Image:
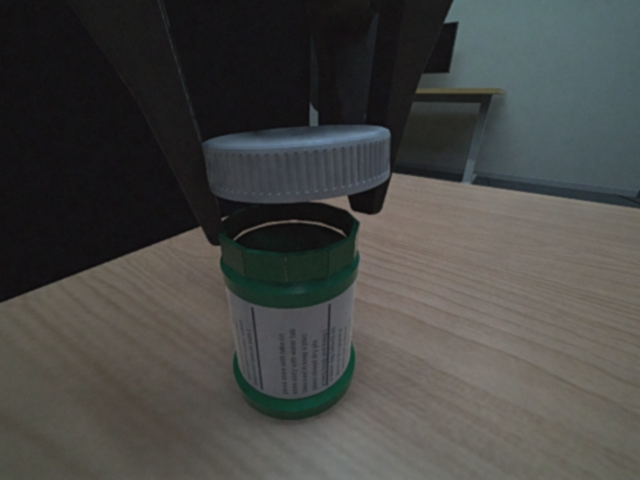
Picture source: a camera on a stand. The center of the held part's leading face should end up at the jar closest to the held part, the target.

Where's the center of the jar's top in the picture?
(290, 222)

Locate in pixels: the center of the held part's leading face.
(300, 175)

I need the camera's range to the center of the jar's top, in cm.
7.3 cm

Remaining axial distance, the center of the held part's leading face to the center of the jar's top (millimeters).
12 mm

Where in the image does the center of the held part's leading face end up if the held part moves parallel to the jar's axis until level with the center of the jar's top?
(301, 221)

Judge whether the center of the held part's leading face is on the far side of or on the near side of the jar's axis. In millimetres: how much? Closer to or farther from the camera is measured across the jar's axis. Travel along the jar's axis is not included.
0 mm

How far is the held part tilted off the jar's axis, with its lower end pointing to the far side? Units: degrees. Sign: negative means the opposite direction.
-1

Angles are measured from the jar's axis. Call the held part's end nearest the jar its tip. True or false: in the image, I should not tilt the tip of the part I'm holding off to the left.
False

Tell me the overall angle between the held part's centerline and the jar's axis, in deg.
4°
